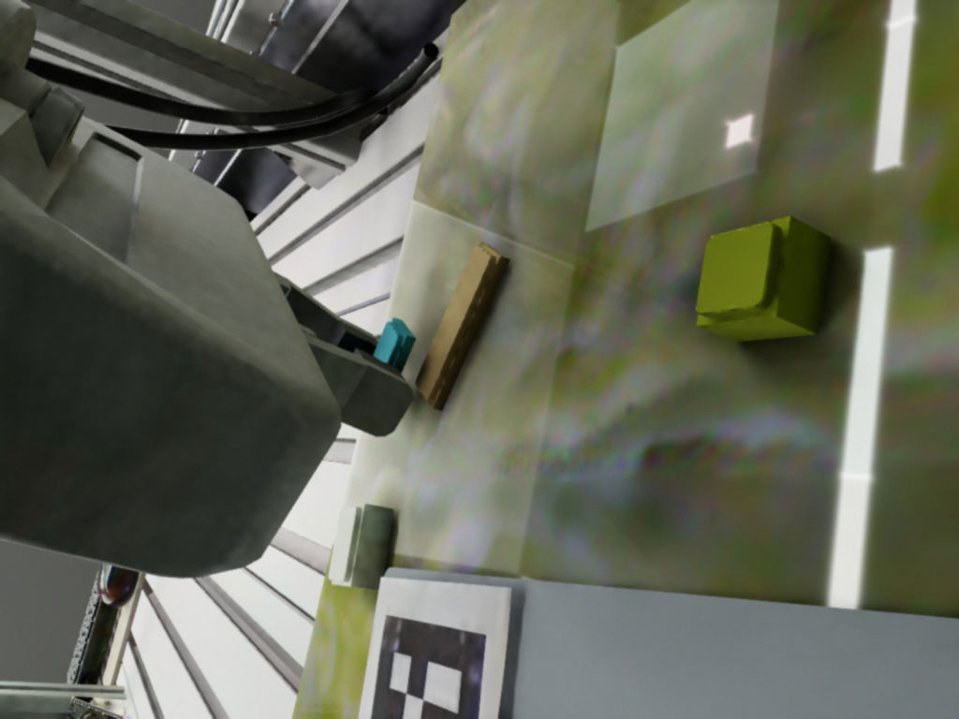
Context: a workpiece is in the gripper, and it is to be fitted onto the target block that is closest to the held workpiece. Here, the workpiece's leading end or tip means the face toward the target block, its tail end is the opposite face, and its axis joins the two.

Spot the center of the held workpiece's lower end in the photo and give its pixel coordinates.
[390, 374]
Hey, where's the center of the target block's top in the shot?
[450, 322]
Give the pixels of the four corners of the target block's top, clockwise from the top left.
[474, 242], [492, 255], [427, 403], [413, 383]
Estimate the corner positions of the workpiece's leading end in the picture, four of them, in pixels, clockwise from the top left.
[402, 319], [416, 338], [377, 430], [366, 407]
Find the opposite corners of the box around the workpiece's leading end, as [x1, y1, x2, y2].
[366, 319, 416, 430]
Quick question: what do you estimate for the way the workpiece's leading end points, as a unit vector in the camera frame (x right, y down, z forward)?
[0.85, 0.25, 0.47]
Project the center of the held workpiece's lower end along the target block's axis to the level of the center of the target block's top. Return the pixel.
[402, 377]
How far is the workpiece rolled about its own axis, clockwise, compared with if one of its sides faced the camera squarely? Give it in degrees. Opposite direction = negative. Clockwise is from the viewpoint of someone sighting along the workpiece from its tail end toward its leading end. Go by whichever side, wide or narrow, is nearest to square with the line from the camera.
+19
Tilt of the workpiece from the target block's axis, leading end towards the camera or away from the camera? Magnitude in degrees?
0 deg
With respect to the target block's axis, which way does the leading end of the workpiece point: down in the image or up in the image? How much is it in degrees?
1 deg up
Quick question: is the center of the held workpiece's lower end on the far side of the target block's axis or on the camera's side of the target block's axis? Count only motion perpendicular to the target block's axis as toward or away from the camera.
far side
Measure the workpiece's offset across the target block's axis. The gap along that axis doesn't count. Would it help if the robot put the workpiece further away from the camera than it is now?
No
